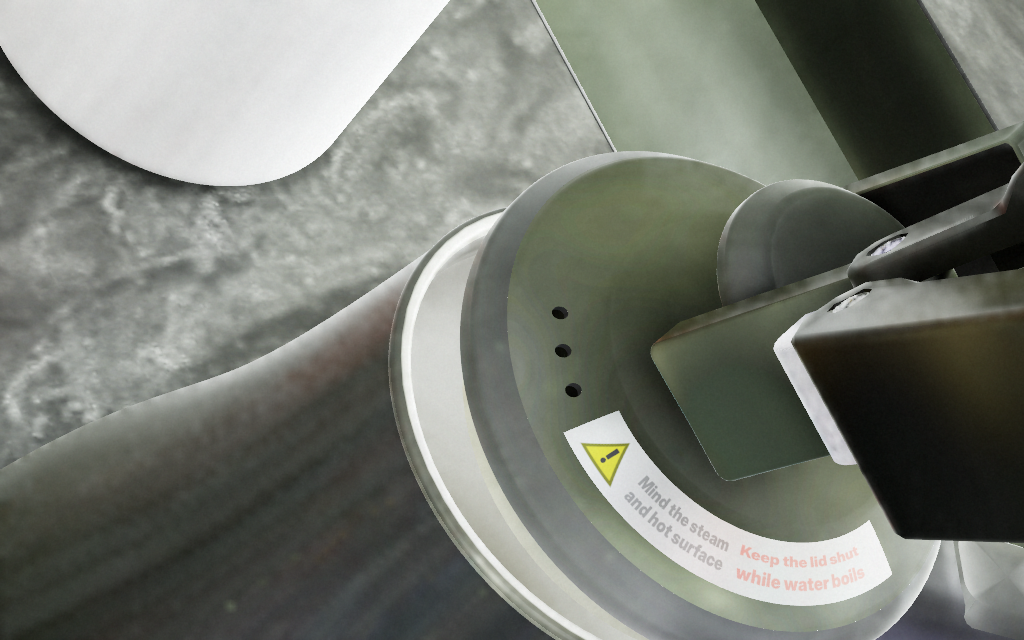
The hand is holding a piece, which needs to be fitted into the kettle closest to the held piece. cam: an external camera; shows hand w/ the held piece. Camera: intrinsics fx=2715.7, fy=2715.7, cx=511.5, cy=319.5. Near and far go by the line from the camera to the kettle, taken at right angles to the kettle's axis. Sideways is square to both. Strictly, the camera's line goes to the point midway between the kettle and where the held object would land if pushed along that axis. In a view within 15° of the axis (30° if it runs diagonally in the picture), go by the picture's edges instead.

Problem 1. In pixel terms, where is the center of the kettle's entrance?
(636, 431)
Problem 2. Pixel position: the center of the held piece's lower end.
(666, 438)
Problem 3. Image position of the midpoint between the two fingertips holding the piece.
(776, 338)
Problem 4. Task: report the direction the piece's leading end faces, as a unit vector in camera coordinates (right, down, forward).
[-0.50, 0.45, 0.74]
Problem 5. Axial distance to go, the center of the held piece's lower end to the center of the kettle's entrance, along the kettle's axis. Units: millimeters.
4.1 mm
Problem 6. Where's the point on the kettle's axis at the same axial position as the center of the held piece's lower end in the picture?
(652, 417)
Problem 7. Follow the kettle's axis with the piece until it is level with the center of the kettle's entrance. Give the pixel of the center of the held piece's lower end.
(651, 452)
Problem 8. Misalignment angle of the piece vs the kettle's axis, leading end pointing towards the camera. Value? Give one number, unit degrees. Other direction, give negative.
-4
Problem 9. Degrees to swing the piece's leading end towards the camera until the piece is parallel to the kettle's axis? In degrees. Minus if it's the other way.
+4
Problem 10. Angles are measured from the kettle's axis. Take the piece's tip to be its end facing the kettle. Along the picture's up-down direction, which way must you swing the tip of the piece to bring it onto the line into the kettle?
Downward
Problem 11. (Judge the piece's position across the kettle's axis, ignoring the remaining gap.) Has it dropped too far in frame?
Yes
